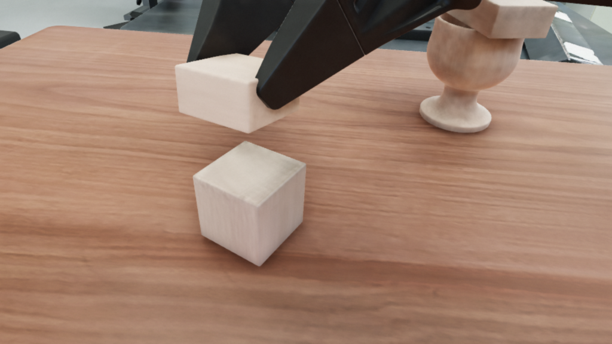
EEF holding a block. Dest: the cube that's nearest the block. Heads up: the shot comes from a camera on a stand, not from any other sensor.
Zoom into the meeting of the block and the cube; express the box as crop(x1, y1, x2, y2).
crop(130, 10, 360, 240)
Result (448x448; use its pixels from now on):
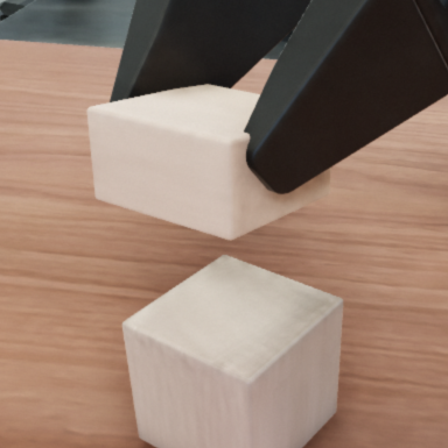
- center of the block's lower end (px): (216, 197)
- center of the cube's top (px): (235, 309)
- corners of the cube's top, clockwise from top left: (118, 320), (225, 250), (346, 298), (248, 382)
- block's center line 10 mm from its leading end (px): (215, 140)
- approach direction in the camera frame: [-0.04, 0.81, 0.59]
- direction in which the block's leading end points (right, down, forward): [-0.06, 0.88, 0.46]
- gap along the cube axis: 19.3 mm
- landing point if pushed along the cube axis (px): (221, 290)
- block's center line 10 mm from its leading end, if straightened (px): (212, 143)
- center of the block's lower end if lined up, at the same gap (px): (231, 214)
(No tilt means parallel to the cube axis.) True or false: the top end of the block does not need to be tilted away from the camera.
True
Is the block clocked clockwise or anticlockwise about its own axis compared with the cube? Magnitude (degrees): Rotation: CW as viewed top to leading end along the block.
anticlockwise, 1°
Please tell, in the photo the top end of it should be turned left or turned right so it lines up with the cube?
left
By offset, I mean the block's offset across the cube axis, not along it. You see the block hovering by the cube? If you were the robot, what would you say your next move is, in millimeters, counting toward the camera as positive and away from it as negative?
+6.2 mm
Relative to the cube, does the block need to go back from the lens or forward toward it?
Forward toward the lens, 6.2 mm.
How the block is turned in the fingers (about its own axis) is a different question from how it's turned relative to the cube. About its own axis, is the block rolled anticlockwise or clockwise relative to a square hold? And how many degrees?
anticlockwise, 10°
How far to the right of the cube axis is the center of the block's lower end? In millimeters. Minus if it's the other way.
-2.3
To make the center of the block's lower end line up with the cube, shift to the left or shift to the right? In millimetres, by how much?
right, 2.3 mm
